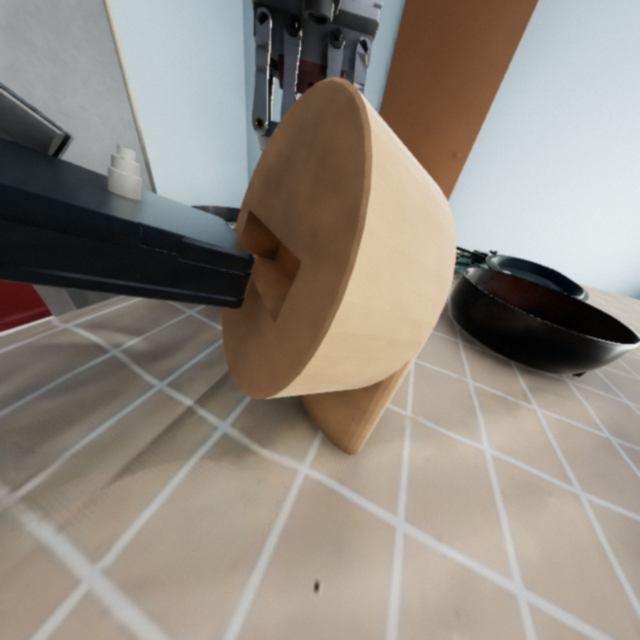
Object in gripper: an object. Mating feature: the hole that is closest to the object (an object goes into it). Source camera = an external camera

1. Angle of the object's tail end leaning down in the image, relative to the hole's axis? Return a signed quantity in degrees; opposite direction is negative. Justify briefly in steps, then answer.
Leading end at (231, 254)
30 mm back along its center line: (113, 221)
If it were straight, that would be at (114, 217)
The difference has a component of 3.8 px down in the image
At about 3.9 px/mm, that's 3.8 / 3.9 = 1.0 mm
Its tail end leans asin(1.0 / 30) = 2° that way, so its leading end points up in the image
Answer: 2
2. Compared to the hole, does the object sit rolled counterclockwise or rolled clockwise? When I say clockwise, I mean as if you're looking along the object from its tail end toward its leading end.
counterclockwise
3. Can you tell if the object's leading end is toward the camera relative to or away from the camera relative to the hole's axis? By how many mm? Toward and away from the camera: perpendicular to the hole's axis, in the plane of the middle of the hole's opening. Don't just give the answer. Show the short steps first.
Leading end at (231, 254), hole at (259, 253)
Gap along the axis ≈ 6.9 mm
Pushed straight in, it lands at (251, 259)
Its miss has a component of 6.1 px away from the camera
Scale that way ≈ 0.88 px/mm
Offset = 6.1 / 0.88 = 6.9 mm
Answer: 6.9 mm away
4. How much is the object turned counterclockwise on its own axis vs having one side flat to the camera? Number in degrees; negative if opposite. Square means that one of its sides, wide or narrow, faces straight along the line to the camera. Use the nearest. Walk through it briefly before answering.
Across its leading end, its midline runs from (227, 273) to (236, 232)
Square to the camera, that would run from (228, 275) to (235, 232)
So it's rolled about 13° clockwise
Answer: -13
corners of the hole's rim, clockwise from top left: (249, 209), (301, 262), (274, 324), (237, 248)
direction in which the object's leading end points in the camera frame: [0.79, 0.09, 0.61]
